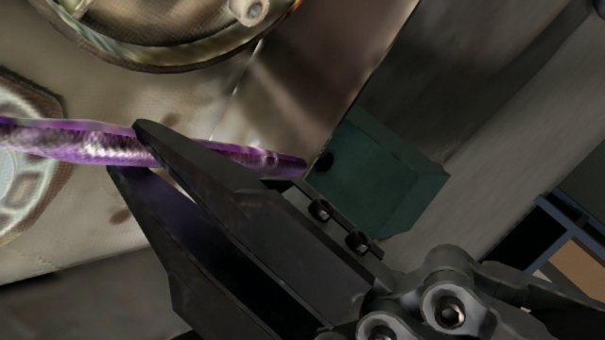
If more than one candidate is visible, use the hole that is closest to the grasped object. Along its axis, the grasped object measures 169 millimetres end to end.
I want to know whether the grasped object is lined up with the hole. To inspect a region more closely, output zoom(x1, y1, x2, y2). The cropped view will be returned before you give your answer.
zoom(220, 80, 370, 230)
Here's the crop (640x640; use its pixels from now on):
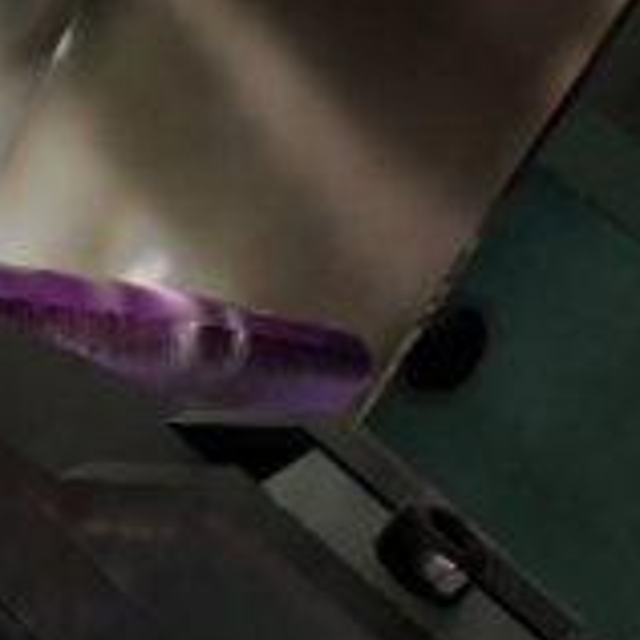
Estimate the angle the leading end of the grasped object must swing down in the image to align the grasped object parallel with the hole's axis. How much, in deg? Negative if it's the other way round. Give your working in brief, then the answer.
Leading end at (359,376)
30 mm back along its center line: (173,356)
If it were straight, that would be at (145,374)
The difference has a component of 18.3 px up in the image
At about 13.39 px/mm, that's 18.3 / 13.39 = 1.4 mm
Its rear end leans asin(1.4 / 30) = 3° that way, so its leading end points down in the image
Final answer: -3
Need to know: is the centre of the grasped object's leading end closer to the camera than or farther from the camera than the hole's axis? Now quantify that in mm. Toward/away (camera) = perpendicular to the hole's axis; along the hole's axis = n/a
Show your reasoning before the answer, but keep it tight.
Leading end at (359,376), hole at (444,350)
Gap along the axis ≈ 18.9 mm
Pushed straight in, it lands at (465,378)
Its miss has a component of 21.8 px closer to the camera
Scale that way ≈ 9.27 px/mm
Offset = 21.8 / 9.27 = 2.4 mm
Final answer: 2.4 mm closer
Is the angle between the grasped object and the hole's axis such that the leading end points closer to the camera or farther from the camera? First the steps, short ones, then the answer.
If it were straight, the grasped object would be seen about 32° from end-on
It's seen about 27° from end-on
Its rear end leans 32 - 27 = 5° closer to the camera, so its leading end points farther from the camera
Final answer: Farther
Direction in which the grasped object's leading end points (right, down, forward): [0.46, 0.05, 0.89]
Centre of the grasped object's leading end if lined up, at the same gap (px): (337,347)
